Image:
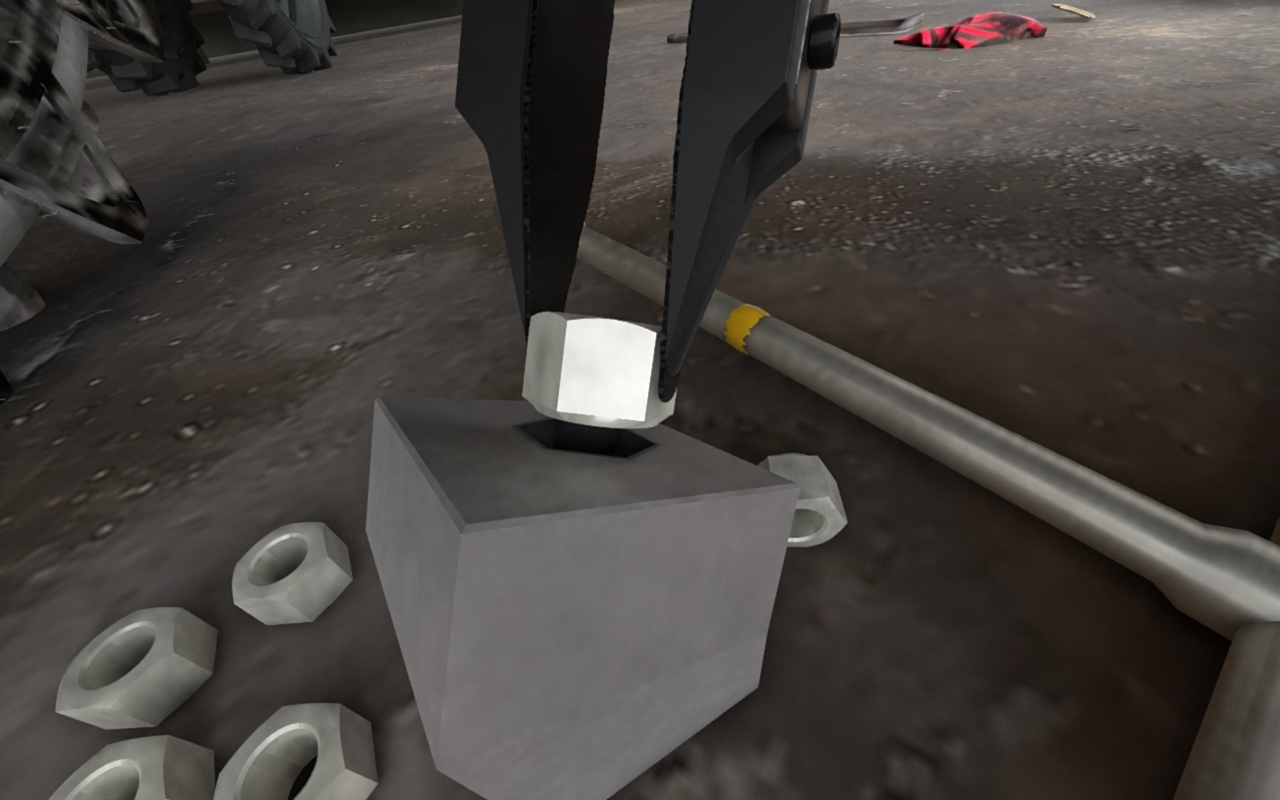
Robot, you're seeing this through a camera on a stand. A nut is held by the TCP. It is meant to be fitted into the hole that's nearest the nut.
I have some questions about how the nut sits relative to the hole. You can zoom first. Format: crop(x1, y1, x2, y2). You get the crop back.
crop(480, 270, 800, 590)
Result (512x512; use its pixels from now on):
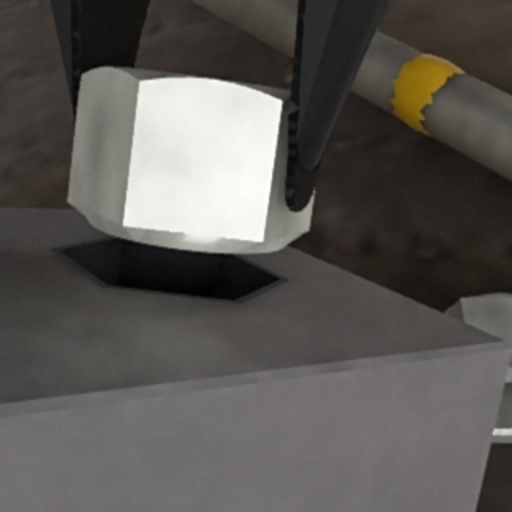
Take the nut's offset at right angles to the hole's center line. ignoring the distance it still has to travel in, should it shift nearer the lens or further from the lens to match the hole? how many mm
further from the lens, 8.3 mm
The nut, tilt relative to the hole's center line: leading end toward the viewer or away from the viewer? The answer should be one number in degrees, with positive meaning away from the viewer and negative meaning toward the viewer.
-3
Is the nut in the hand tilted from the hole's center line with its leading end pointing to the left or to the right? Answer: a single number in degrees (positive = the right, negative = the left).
1
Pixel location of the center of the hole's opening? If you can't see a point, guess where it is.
(172, 264)
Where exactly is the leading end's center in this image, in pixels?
(188, 231)
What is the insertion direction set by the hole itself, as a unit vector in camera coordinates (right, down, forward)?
[-0.16, 0.97, 0.17]
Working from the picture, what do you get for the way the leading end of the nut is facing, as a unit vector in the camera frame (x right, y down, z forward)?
[-0.13, 0.98, 0.12]
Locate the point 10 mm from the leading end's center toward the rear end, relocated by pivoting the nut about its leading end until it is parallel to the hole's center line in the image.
(204, 125)
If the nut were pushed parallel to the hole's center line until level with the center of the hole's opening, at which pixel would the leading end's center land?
(180, 288)
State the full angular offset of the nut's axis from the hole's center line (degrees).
3
